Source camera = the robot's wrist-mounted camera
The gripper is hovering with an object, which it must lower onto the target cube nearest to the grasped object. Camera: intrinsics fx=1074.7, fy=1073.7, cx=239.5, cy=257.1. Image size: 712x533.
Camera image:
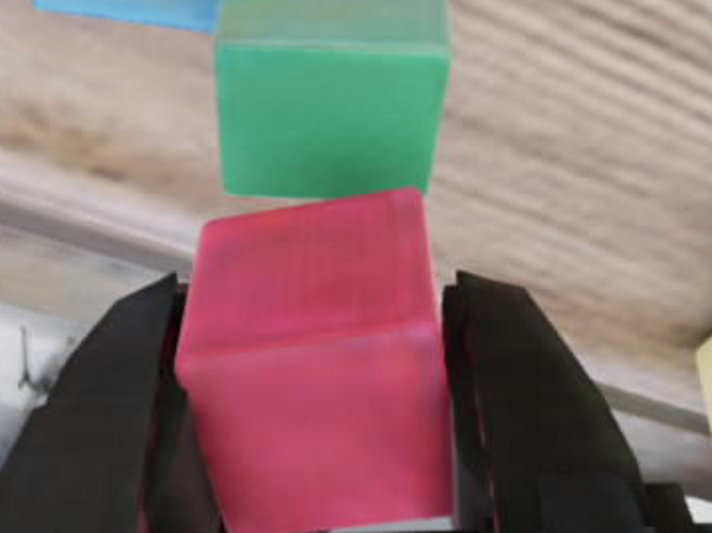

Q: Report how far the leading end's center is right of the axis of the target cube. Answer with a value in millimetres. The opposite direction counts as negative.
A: 0.5
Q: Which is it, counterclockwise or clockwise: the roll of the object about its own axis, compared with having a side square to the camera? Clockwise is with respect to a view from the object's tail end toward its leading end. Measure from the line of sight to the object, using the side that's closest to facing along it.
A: counterclockwise
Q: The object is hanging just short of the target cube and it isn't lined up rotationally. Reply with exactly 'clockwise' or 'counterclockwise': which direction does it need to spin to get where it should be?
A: clockwise
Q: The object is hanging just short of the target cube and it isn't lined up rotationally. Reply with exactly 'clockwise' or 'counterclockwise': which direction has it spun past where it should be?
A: counterclockwise
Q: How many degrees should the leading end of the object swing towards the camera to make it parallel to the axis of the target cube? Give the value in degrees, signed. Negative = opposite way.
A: 19
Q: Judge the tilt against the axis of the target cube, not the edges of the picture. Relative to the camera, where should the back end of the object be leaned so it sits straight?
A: Away from the camera
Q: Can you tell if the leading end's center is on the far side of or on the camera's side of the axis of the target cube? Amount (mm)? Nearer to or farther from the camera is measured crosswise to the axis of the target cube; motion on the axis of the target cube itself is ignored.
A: 18.1 mm to the far side
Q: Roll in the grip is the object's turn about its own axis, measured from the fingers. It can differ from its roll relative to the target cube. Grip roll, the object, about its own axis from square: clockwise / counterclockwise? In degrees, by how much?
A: 6 deg counterclockwise
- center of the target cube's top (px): x=327, y=131
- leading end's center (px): x=326, y=292
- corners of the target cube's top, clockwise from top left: x=208, y=43, x=456, y=49, x=429, y=207, x=220, y=200
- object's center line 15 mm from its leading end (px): x=325, y=362
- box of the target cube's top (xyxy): [208, 43, 456, 207]
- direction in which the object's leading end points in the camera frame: [0.07, -0.56, 0.83]
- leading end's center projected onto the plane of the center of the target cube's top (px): x=328, y=218
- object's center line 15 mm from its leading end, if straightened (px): x=323, y=387
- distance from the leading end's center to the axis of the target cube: 18.1 mm
